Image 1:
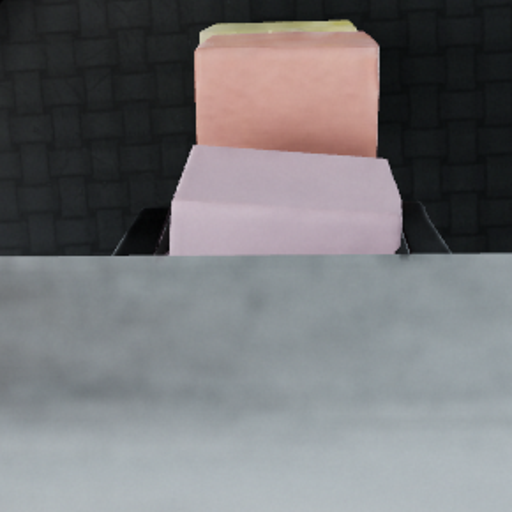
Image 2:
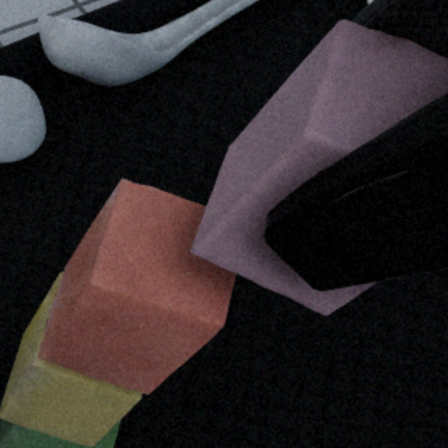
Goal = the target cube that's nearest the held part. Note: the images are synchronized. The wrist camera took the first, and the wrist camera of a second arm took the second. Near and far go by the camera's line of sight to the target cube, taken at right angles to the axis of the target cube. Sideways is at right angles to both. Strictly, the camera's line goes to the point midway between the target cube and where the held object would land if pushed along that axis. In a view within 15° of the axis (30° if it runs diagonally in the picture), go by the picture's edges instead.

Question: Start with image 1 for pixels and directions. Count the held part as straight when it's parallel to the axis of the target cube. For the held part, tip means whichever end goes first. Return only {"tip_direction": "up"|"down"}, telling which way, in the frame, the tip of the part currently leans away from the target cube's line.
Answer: {"tip_direction": "up"}
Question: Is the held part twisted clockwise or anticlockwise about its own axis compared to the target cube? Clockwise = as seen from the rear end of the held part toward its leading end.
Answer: clockwise
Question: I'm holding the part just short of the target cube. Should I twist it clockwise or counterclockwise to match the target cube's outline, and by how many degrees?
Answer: Counterclockwise, 6 degrees.
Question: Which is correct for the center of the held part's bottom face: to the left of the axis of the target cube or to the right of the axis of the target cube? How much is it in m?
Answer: left, 0.0004 m
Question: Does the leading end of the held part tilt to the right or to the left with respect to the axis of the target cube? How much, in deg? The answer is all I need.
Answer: left, 1 deg
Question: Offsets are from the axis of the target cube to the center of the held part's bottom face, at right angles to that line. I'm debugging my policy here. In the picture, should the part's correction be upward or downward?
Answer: Upward
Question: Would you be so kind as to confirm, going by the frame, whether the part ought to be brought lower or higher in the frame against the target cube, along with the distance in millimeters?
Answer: Higher, 16.4 mm
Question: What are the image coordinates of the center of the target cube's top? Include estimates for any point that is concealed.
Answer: (287, 137)
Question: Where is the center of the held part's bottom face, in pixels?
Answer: (282, 242)
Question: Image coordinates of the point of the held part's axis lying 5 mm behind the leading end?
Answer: (282, 252)
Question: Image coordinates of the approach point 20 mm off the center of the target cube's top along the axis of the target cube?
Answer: (284, 157)
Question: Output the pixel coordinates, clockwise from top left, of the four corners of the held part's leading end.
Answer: (191, 143), (388, 157), (369, 338), (182, 323)
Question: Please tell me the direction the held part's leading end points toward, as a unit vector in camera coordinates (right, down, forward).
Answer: [0.06, -0.25, 0.97]
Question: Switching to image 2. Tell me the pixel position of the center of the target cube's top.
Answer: (171, 248)
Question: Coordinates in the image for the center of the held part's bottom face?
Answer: (275, 229)
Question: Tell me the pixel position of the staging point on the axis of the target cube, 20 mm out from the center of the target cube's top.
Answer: (219, 188)
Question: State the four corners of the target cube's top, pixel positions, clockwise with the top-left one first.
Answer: (120, 175), (251, 216), (226, 326), (89, 281)
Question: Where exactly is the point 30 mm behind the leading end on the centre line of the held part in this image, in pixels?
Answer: (392, 122)
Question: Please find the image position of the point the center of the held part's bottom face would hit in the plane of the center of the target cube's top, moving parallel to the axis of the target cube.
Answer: (235, 271)
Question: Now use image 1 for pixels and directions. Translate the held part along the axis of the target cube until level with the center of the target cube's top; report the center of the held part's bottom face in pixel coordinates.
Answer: (284, 222)
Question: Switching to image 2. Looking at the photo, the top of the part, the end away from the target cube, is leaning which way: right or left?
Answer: right
